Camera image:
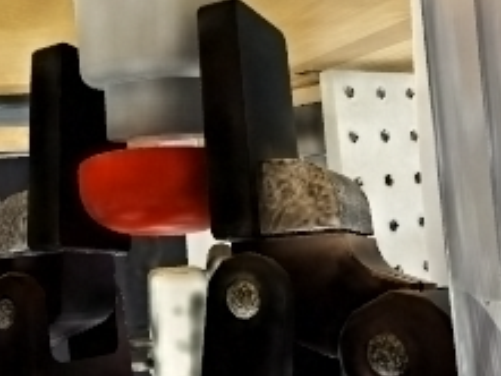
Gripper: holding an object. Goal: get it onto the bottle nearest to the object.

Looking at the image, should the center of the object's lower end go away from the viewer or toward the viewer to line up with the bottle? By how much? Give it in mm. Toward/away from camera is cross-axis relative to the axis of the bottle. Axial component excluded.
Can't tell exactly from this view: probably between 12.0 mm toward and 18.0 mm away. A closer look or another angle would help.
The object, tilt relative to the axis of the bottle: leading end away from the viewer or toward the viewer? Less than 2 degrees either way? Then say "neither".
Away
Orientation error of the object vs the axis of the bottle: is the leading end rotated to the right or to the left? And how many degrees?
Right, 1.0 degrees
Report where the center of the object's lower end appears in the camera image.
(163, 163)
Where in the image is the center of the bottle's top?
(166, 138)
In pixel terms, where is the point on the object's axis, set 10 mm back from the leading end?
(165, 221)
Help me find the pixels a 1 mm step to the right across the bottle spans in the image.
5.4
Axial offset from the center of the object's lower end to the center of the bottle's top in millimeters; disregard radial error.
4.6 mm
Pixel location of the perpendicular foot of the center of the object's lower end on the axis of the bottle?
(167, 163)
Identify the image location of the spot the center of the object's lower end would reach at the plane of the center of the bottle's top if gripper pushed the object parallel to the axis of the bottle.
(161, 136)
